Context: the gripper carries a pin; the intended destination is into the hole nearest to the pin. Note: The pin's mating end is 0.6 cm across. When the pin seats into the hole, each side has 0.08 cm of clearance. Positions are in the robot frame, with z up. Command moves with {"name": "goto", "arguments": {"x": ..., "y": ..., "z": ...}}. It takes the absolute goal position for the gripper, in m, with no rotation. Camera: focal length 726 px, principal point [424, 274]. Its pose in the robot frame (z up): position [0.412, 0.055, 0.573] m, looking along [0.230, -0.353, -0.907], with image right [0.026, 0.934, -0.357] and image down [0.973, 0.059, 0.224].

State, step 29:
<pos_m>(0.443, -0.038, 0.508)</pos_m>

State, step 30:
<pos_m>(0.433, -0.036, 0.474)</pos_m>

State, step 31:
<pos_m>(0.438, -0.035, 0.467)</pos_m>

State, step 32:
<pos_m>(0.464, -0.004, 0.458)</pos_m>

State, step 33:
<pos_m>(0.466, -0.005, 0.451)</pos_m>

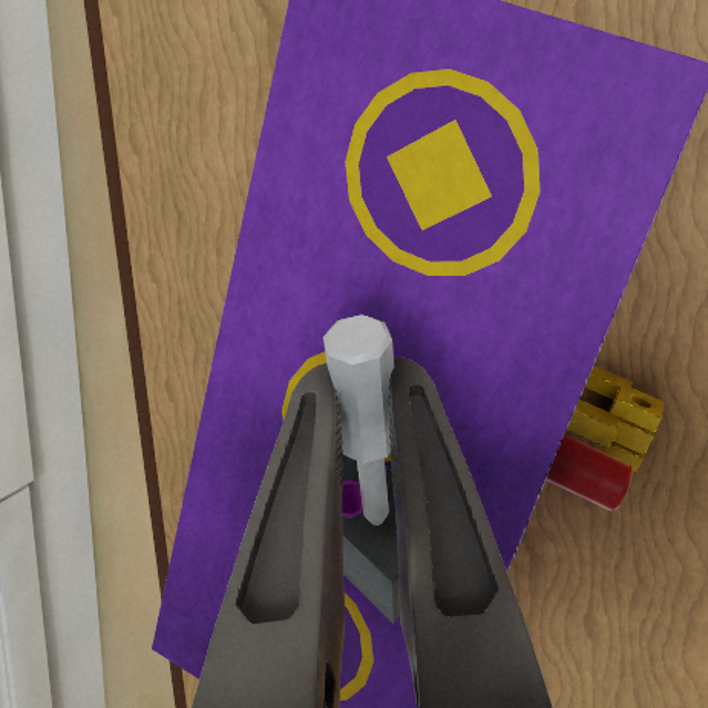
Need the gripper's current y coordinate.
-0.005
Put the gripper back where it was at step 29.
{"name": "goto", "arguments": {"x": 0.443, "y": -0.038, "z": 0.508}}
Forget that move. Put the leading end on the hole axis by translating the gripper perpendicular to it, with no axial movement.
{"name": "goto", "arguments": {"x": 0.462, "y": -0.013, "z": 0.450}}
